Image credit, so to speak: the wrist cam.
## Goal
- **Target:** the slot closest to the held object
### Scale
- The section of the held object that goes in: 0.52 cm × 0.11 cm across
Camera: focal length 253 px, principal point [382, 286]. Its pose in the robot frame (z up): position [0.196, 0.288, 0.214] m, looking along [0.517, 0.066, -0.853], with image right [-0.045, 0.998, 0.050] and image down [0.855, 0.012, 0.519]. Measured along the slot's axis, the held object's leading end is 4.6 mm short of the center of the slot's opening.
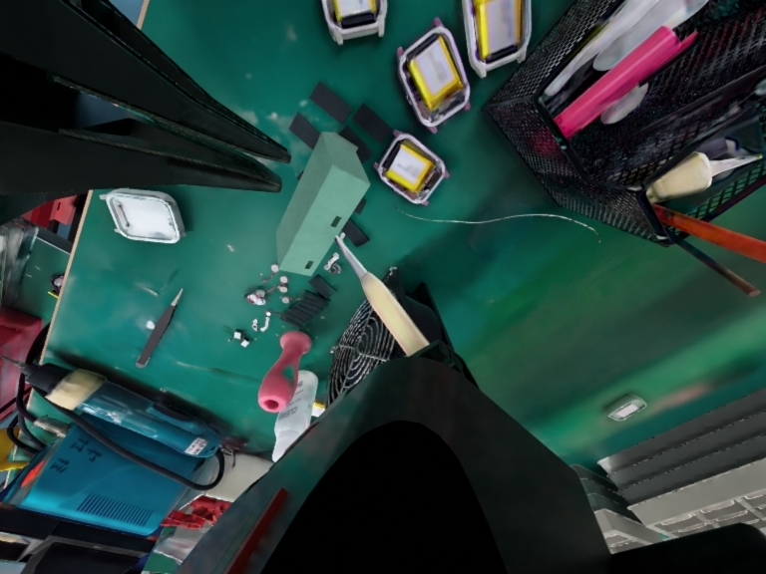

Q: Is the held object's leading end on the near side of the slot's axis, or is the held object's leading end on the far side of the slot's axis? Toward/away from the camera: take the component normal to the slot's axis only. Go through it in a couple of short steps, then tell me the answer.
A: Leading end at [335, 237], slot at [335, 221]
Gap along the axis ≈ 4.6 mm
Pushed straight in, it lands at [334, 231]
Its miss has a component of 9.2 px to the far side
Scale that way ≈ 1.47 px/mm
Offset = 9.2 / 1.47 = 6.3 mm
Answer: Far side
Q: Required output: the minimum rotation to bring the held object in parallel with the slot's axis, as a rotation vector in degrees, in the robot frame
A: [16, -3, -6]
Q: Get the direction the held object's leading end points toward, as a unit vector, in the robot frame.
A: [-0.36, -0.52, -0.77]
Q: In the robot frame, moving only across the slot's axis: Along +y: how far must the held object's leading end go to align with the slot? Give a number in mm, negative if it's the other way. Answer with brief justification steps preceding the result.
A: Move right ≈ 2.2 mm, along [-0.20, 0.96, -0.19]
Move to the far side ≈ -6.3 mm, along [0.91, 0.11, -0.39]
y: 2.2 × 0.96 + -6.3 × 0.11 = 1.4 mm
Answer: 1.4
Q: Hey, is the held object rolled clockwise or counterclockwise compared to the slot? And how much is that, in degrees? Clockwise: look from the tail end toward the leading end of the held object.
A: Hard to tell from this view: probably between 27 degrees clockwise and 3 degrees counterclockwise. A closer look or another angle would help.
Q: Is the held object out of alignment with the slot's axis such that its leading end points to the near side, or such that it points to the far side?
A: Near side
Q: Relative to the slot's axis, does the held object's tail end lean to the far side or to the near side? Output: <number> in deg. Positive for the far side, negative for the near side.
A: 5
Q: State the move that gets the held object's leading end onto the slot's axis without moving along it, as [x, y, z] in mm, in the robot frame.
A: [-6.2, 1.5, 2.1]
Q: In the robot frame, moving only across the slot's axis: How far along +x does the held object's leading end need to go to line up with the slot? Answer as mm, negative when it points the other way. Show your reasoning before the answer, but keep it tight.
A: Move right ≈ 2.2 mm, along [-0.20, 0.96, -0.19]
Move to the far side ≈ -6.3 mm, along [0.91, 0.11, -0.39]
x: 2.2 × -0.2 + -6.3 × 0.91 = -6.2 mm
Answer: -6.2
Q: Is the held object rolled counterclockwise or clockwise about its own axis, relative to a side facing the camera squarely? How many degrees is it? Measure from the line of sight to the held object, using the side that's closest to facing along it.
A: Hard to tell from this view: somewhere between 16 degrees counterclockwise and 46 degrees counterclockwise. A closer look or another angle would help.
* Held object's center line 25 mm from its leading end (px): [358, 268]
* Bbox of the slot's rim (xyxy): [330, 215, 341, 227]
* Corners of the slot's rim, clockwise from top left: [336, 215], [341, 217], [335, 227], [330, 225]
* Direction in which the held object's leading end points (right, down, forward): [-0.54, -0.71, 0.44]
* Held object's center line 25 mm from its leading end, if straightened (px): [344, 271]
